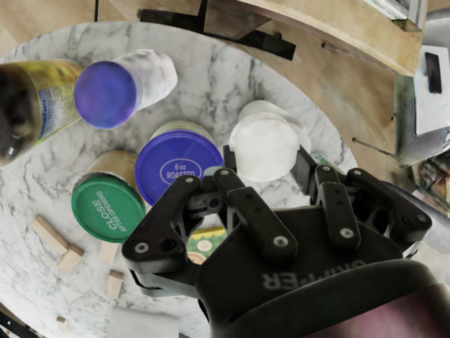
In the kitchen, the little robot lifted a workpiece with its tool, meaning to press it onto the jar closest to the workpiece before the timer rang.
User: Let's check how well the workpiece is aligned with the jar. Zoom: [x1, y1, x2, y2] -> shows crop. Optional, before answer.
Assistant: [160, 20, 350, 210]
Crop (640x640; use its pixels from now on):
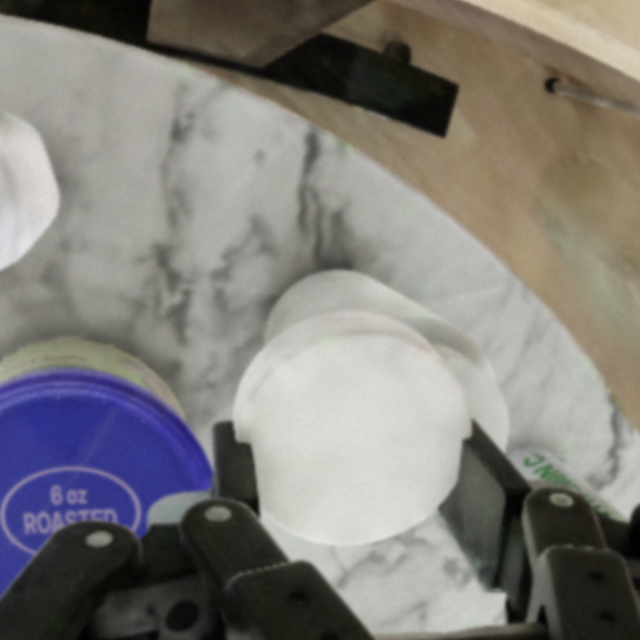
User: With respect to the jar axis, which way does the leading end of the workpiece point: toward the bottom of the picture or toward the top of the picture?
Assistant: up
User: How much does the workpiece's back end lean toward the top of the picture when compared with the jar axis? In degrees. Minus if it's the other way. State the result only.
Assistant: -4
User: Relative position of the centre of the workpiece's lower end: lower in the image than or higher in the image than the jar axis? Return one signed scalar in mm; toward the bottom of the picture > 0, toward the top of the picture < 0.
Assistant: -10.3
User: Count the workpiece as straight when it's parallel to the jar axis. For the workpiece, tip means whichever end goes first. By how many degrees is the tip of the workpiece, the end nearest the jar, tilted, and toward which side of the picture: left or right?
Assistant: 4° to the right
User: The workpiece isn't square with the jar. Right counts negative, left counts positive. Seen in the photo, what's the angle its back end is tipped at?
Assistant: 4°
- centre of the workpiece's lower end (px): (345, 417)
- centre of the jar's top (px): (432, 438)
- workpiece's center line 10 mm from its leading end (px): (354, 437)
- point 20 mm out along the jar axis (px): (464, 471)
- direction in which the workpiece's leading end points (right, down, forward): [-0.04, -0.48, 0.87]
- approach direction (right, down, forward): [-0.11, -0.43, 0.90]
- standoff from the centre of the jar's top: 12.8 mm
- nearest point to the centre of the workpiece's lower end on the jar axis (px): (452, 459)
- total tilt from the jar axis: 6 degrees
